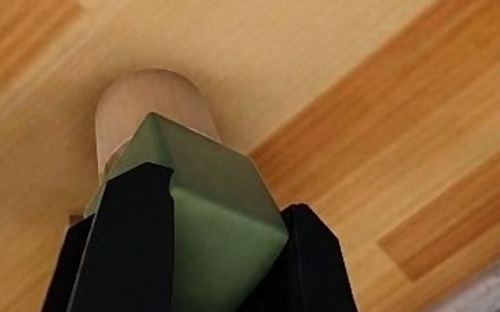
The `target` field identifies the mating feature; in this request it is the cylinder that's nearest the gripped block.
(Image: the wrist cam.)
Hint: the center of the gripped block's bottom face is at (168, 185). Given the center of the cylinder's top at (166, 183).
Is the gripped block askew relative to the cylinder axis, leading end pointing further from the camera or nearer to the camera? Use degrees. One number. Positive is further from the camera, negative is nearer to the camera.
0
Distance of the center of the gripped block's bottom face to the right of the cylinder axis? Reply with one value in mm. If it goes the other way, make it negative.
0.3
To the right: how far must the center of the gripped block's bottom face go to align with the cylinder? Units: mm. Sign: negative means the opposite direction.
-0.3
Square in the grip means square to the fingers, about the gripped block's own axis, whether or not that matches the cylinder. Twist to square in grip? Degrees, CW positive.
-10°
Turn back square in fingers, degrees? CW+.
-10°
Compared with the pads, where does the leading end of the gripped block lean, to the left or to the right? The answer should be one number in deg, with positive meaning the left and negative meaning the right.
0
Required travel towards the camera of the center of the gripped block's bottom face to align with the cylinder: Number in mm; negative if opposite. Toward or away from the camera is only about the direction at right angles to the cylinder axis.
-0.3
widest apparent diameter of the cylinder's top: 133 px
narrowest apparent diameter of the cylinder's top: 106 px
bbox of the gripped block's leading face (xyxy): [80, 107, 254, 251]
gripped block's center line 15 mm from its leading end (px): (181, 229)
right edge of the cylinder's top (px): (230, 167)
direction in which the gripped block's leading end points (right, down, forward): [-0.24, -0.53, 0.81]
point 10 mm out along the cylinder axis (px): (173, 211)
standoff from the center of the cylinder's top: 1.2 mm
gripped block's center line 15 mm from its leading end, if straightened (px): (179, 229)
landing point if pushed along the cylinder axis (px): (168, 182)
